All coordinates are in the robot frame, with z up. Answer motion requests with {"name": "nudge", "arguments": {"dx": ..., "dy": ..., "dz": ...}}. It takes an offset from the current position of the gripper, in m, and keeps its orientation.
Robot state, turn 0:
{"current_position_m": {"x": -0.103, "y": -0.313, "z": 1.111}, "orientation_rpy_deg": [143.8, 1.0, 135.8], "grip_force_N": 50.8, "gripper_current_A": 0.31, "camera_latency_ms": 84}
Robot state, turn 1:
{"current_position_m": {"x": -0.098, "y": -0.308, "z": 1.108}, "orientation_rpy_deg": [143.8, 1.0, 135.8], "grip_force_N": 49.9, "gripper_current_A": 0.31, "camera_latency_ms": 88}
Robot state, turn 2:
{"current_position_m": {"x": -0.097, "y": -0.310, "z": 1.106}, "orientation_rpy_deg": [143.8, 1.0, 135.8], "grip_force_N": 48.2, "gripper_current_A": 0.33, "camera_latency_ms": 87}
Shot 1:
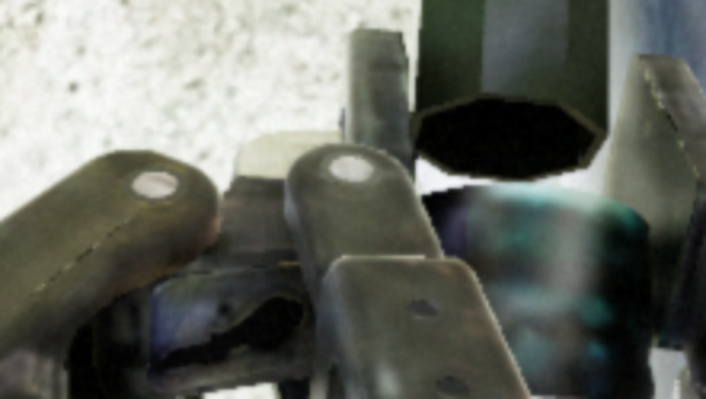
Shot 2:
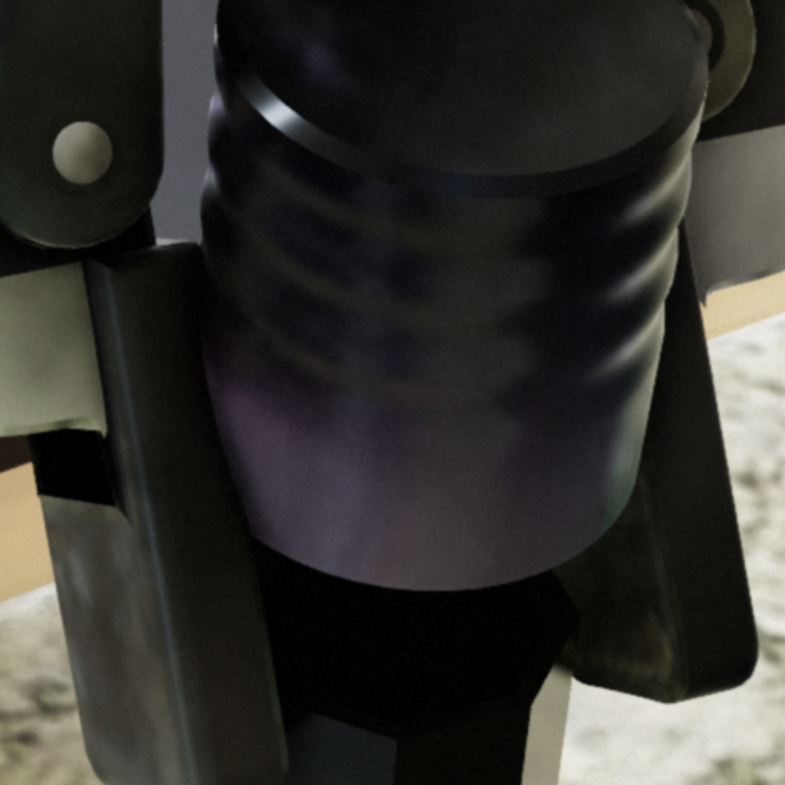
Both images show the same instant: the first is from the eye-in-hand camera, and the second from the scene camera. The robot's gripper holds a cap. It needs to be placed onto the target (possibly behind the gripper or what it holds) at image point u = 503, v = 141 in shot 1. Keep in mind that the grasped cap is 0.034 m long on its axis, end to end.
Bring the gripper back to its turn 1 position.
{"name": "nudge", "arguments": {"dx": -0.001, "dy": 0.002, "dz": 0.002}}
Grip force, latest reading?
48.2 N
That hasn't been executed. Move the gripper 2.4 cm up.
{"name": "nudge", "arguments": {"dx": 0.000, "dy": 0.000, "dz": 0.024}}
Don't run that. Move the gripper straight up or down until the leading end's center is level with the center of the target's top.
{"name": "nudge", "arguments": {"dx": 0.000, "dy": 0.000, "dz": -0.013}}
